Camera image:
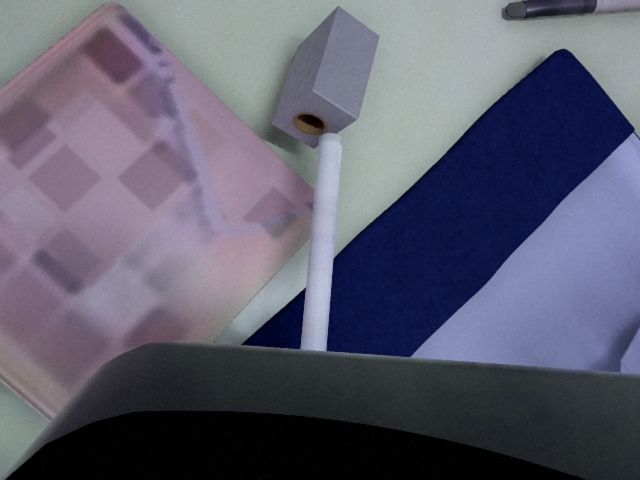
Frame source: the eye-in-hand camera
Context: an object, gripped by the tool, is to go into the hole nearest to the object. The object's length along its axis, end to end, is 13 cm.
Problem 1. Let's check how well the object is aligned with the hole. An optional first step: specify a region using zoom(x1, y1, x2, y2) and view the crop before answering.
zoom(270, 80, 410, 220)
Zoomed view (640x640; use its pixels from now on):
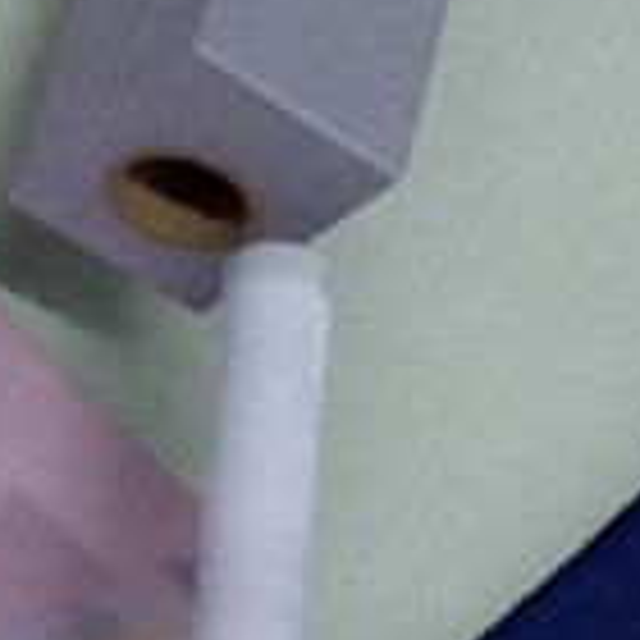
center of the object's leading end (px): (279, 256)
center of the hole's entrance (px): (181, 201)
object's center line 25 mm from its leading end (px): (250, 604)
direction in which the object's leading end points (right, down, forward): [0.08, -0.96, 0.25]
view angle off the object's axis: 65°
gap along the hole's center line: 2.8 mm
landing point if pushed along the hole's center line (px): (288, 223)
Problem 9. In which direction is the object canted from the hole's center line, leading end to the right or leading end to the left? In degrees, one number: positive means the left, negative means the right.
10
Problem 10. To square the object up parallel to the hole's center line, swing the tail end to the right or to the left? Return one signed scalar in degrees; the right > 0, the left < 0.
-10
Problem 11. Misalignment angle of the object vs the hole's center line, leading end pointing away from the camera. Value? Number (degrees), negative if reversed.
-9
